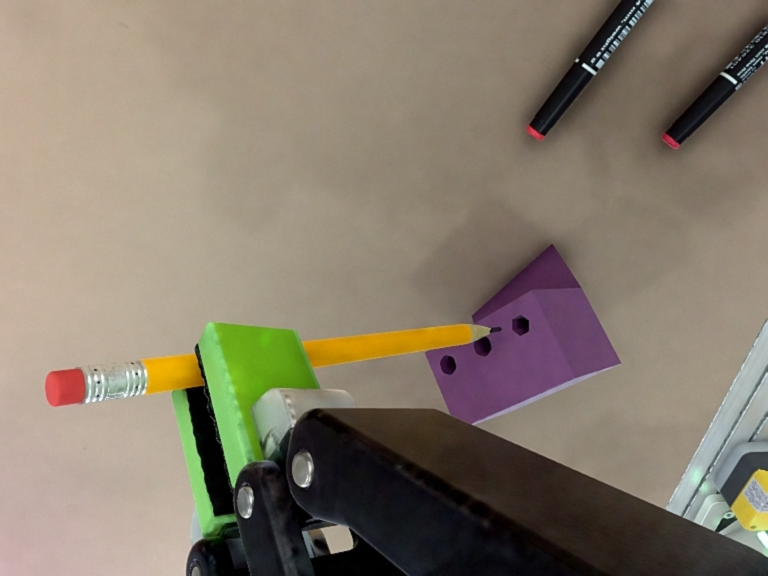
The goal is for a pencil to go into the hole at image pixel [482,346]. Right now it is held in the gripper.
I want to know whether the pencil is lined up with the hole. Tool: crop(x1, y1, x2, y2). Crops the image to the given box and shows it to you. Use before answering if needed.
crop(450, 250, 580, 380)
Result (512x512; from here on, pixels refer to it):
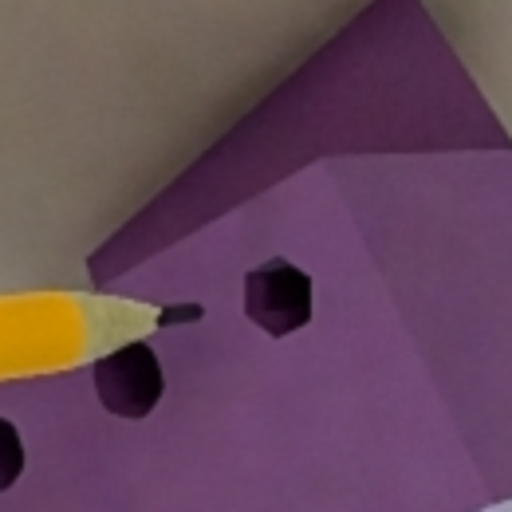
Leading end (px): (200, 311)
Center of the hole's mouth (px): (127, 378)
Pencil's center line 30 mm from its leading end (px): (31, 334)
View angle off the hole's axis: 33 degrees
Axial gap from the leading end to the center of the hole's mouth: 9.1 mm
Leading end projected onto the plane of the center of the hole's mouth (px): (245, 304)
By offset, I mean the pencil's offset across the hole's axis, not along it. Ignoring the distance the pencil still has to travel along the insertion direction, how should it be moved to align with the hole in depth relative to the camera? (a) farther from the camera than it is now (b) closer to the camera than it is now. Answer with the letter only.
a
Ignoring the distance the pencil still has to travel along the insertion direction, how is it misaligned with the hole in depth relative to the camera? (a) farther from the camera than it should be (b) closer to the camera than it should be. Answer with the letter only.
b
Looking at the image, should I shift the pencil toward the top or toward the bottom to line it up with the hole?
Shift it toward the bottom of the image.
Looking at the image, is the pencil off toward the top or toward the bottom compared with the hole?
It's off toward the top of the image.
